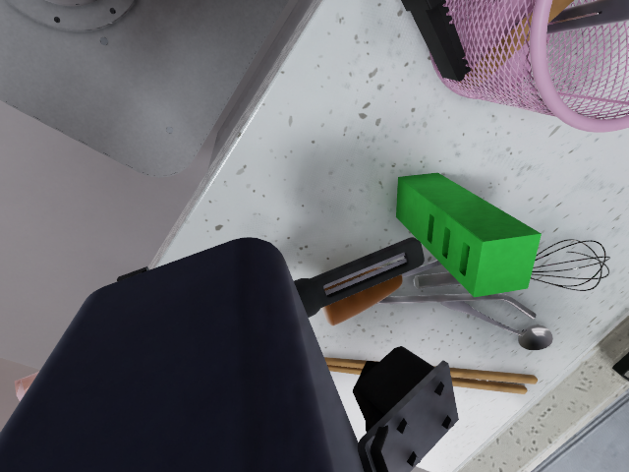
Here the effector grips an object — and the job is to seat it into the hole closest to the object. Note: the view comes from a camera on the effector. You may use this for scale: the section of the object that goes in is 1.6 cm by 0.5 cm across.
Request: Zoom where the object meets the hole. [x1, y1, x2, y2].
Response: [320, 170, 510, 360]
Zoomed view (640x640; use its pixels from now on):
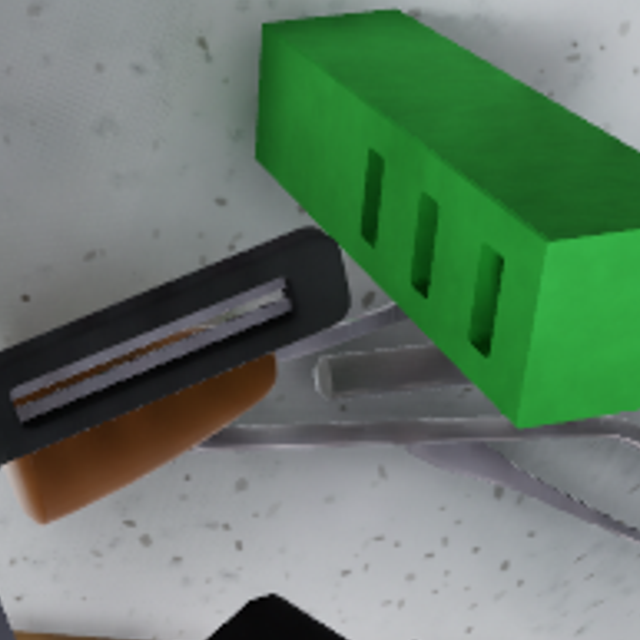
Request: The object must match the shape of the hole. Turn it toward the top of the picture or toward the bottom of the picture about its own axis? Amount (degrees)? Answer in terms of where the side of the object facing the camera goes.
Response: 4.0° down
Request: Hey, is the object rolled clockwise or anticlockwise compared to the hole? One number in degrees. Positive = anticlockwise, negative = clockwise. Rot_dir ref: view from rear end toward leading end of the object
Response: 4.0
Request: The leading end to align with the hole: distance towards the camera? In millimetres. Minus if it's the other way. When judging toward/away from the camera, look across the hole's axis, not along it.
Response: -3.2
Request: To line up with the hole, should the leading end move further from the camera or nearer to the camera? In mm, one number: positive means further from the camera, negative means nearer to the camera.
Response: 3.2
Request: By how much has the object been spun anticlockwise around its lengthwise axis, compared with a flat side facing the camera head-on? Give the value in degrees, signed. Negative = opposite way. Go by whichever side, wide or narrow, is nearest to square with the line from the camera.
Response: -32.8
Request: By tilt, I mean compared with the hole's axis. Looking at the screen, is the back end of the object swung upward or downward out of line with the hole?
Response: downward
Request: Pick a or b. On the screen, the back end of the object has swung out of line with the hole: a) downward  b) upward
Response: a
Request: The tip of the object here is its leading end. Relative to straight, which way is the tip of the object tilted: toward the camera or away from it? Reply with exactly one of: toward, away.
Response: toward
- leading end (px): x=340, y=267
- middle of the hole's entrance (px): x=424, y=245
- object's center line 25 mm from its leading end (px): x=187, y=331
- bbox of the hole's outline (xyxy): [409, 188, 439, 301]
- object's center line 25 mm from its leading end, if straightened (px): x=179, y=290
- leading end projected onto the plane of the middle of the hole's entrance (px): x=436, y=254
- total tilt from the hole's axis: 14.7°
